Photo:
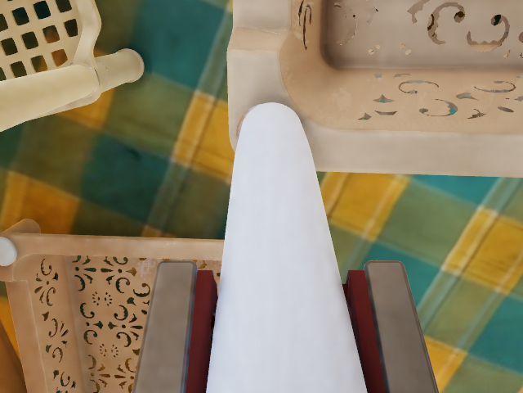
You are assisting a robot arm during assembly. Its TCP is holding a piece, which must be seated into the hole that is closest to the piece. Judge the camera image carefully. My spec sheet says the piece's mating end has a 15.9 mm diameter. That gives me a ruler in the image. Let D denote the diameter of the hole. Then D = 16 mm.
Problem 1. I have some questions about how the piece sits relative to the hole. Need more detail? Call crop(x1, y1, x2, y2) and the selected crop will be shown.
crop(200, 40, 410, 250)
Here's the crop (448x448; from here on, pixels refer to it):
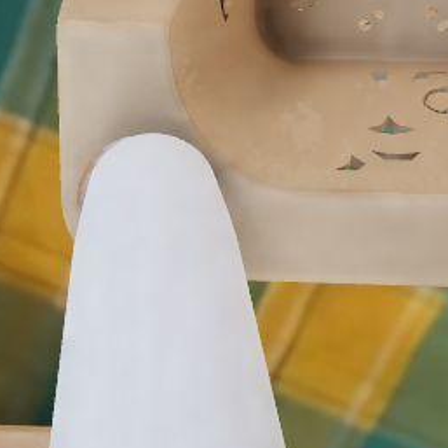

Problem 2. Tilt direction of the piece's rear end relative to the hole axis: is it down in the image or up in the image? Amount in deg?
Down, 8°

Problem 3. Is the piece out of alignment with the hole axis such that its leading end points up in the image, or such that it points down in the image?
Up

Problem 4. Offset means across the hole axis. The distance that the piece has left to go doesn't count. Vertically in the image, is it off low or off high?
High

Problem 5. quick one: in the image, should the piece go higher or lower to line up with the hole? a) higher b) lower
b

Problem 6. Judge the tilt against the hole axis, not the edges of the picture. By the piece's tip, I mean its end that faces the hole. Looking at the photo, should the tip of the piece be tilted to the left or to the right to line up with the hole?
To the right.

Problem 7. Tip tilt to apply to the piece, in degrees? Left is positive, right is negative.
-6°
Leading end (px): (152, 195)
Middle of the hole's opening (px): (143, 202)
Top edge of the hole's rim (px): (143, 134)
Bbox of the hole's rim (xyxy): [77, 134, 210, 266]
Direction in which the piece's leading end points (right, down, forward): [0.00, -0.46, 0.89]
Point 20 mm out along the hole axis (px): (124, 246)

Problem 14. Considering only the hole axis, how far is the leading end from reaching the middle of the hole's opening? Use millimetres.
Hard to tell when looking along the axis: about 0 to 9 mm. A look from the side would settle it.
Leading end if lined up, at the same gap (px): (137, 214)
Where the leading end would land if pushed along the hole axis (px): (157, 184)
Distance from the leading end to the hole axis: 2.8 mm
